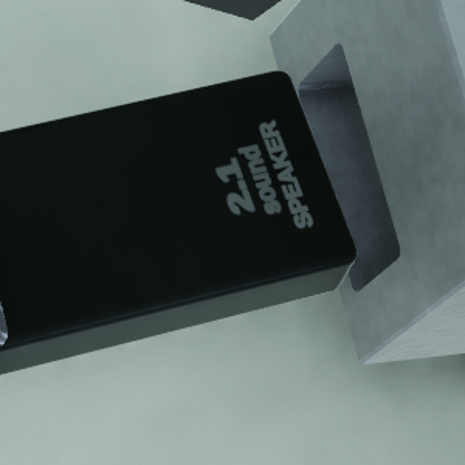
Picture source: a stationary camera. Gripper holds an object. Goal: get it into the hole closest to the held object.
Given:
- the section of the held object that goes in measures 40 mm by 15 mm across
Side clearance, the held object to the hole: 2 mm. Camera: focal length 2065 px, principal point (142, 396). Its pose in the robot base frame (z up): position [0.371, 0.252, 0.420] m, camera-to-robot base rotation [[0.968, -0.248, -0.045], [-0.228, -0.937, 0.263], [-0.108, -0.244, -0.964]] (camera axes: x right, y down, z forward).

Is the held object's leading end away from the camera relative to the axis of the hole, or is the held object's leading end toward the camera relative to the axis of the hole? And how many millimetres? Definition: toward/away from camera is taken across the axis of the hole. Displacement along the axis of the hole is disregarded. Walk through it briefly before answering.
Leading end at (316, 178), hole at (347, 168)
Gap along the axis ≈ 10.2 mm
Pushed straight in, it lands at (364, 175)
Its miss has a component of 16.1 px toward the camera
Scale that way ≈ 2.8 px/mm
Offset = 16.1 / 2.8 = 5.8 mm
Final answer: toward, 5.8 mm
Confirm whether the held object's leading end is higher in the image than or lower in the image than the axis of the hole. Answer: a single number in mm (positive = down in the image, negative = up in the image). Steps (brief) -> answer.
Leading end at (316, 178), hole at (347, 168)
Gap along the axis ≈ 10.2 mm
Pushed straight in, it lands at (364, 175)
Its miss has a component of 8.1 px down in the image
Scale that way ≈ 5.38 px/mm
Offset = 8.1 / 5.38 = 1.5 mm
Final answer: +1.5
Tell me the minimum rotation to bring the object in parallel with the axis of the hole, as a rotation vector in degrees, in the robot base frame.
[-2, 13, -4]
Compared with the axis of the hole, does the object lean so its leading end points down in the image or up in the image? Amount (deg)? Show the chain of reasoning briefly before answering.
Leading end at (316, 178)
50 mm back along its center line: (57, 239)
If it were straight, that would be at (66, 194)
The difference has a component of 45.2 px down in the image
At about 5.71 px/mm, that's 45.2 / 5.71 = 7.9 mm
Its rear end leans asin(7.9 / 50) = 9° that way, so its leading end points up in the image
Final answer: up, 9°
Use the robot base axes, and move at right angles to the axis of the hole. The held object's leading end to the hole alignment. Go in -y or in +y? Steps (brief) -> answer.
Move down in the image ≈ -1.5 mm, along [-0.19, -0.92, -0.35]
Move away from the camera ≈ 5.7 mm, along [-0.44, 0.40, -0.81]
y: -1.5 × -0.92 + 5.7 × 0.4 = 3.7 mm
Final answer: +y
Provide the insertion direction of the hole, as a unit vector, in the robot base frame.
[0.88, 0.00, -0.48]
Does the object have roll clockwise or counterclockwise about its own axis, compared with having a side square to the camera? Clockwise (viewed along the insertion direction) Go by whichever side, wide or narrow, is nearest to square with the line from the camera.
counterclockwise
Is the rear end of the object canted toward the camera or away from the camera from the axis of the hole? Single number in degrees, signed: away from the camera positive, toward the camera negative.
+10
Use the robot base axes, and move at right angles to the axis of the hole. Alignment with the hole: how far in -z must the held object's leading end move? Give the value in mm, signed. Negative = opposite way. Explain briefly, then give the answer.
Move down in the image ≈ -1.5 mm, along [-0.19, -0.92, -0.35]
Move away from the camera ≈ 5.7 mm, along [-0.44, 0.40, -0.81]
z: -1.5 × -0.35 + 5.7 × -0.81 = -4.1 mm
Final answer: +4.1
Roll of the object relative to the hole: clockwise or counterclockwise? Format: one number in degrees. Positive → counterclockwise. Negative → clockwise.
+3
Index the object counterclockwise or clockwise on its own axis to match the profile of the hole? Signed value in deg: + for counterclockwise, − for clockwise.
-3
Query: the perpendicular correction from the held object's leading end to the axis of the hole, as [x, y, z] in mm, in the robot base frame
[-2.2, 3.7, -4.1]
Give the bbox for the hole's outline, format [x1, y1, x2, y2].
[296, 39, 402, 294]
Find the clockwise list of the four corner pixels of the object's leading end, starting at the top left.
(289, 65), (362, 256), (343, 290), (272, 104)
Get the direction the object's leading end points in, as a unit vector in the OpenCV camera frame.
[0.94, -0.24, 0.24]
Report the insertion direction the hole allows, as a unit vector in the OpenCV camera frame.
[0.90, -0.10, 0.42]
